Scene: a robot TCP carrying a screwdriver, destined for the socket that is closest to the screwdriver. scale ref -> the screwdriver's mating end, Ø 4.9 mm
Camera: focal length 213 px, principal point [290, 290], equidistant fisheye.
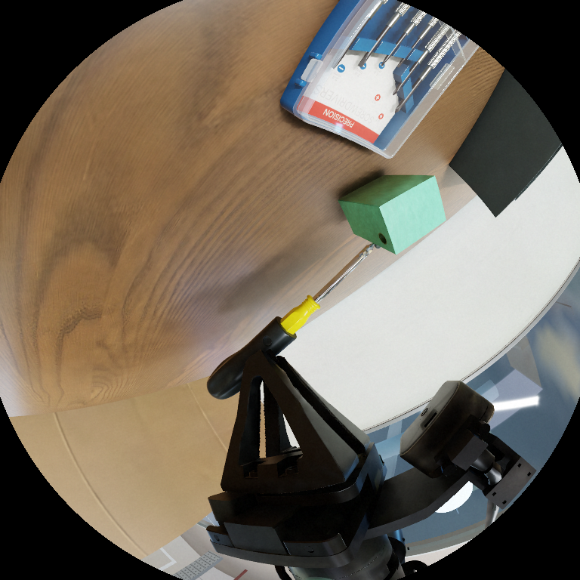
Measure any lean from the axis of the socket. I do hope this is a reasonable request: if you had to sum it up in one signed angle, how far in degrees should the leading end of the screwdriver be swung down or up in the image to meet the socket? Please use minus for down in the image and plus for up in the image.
-12°

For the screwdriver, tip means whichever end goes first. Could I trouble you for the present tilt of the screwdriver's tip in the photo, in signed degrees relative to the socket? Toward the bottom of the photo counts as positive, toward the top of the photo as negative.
-12°

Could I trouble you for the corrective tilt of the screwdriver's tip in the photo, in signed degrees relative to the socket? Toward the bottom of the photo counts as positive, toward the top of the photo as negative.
+12°

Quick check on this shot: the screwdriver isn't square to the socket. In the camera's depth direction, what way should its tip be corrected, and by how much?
Away from the camera, 5°

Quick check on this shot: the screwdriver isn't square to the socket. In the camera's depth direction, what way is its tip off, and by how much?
Toward the camera, 5°
